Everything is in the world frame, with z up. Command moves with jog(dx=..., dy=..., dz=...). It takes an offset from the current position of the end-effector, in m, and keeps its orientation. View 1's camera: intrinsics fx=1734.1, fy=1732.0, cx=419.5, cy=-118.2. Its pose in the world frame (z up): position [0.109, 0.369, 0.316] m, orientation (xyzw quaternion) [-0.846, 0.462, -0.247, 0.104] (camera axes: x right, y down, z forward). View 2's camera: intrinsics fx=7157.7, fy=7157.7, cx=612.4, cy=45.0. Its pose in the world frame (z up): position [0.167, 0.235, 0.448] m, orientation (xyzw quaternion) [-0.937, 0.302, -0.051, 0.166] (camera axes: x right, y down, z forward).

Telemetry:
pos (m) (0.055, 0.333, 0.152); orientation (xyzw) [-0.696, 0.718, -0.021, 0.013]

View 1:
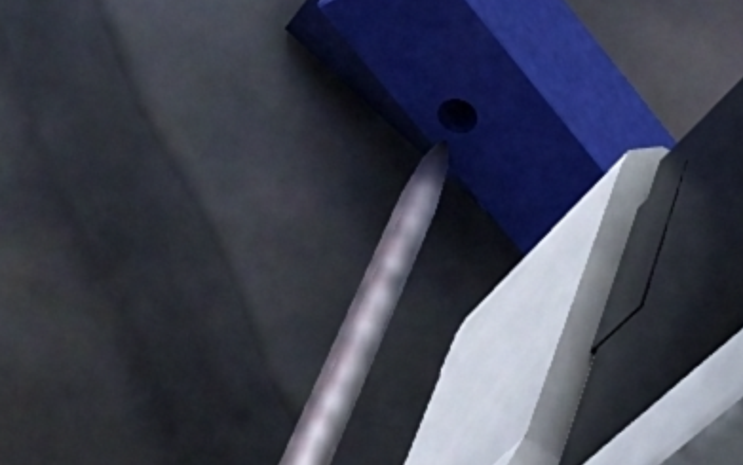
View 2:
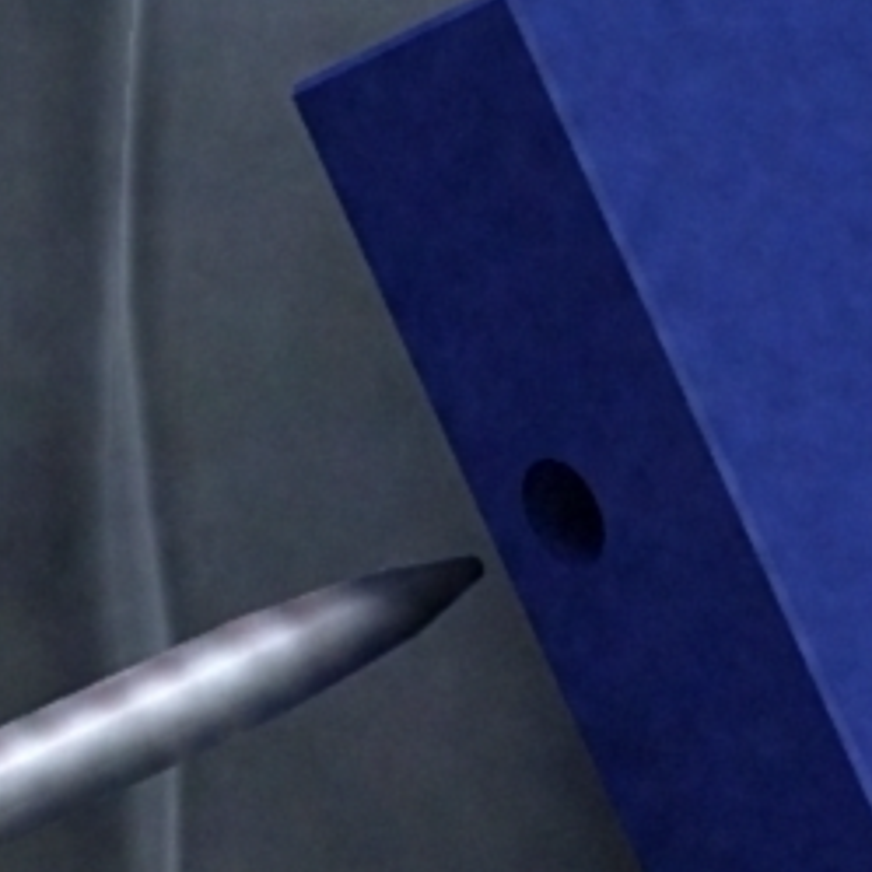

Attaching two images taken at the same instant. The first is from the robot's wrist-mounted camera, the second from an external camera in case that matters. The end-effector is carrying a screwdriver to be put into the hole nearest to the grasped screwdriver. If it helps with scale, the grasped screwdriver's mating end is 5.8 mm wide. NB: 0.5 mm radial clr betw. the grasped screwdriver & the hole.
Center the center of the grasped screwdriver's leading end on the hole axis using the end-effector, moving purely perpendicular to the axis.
jog(dx=0.001, dy=0.000, dz=0.001)

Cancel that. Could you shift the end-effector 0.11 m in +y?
jog(dx=0.000, dy=0.110, dz=0.000)
